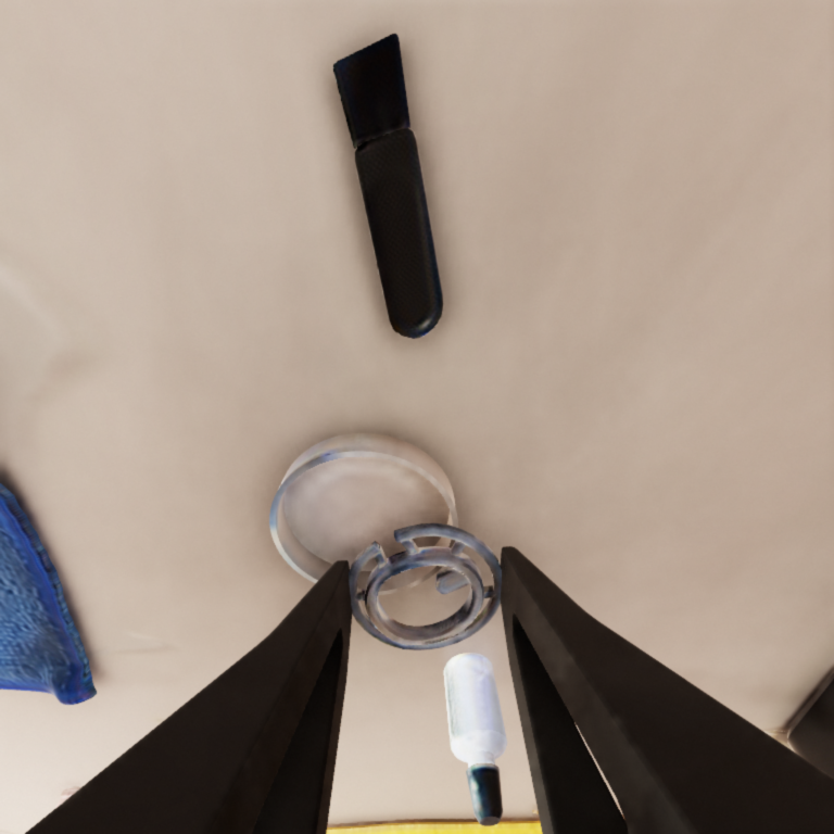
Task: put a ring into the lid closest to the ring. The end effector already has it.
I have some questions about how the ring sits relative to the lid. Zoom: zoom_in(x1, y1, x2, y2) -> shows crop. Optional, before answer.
zoom_in(90, 310, 600, 820)
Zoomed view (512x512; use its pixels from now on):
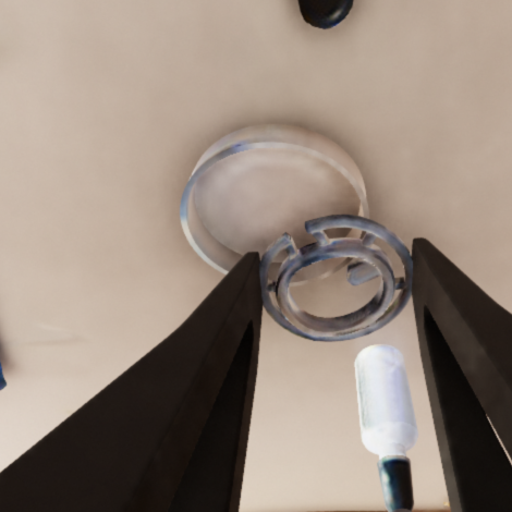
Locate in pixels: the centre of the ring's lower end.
[333, 277]
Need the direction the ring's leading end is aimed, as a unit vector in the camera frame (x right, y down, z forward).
[-0.01, -0.41, 0.91]
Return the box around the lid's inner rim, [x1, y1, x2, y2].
[186, 147, 363, 283]
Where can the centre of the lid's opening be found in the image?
[275, 221]
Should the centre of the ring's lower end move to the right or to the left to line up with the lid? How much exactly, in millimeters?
left, 15.2 mm
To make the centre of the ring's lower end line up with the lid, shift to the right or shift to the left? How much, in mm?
left, 15.2 mm
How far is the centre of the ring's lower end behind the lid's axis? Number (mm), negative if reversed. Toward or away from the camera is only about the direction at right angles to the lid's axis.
9.5
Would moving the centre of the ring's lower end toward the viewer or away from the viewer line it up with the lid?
toward
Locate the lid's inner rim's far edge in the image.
[274, 283]
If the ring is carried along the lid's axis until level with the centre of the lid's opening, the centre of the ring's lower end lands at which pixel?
[332, 251]
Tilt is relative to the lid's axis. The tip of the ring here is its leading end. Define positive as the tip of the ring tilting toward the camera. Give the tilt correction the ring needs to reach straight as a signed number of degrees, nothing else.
4
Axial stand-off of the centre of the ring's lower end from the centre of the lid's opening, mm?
8.6 mm
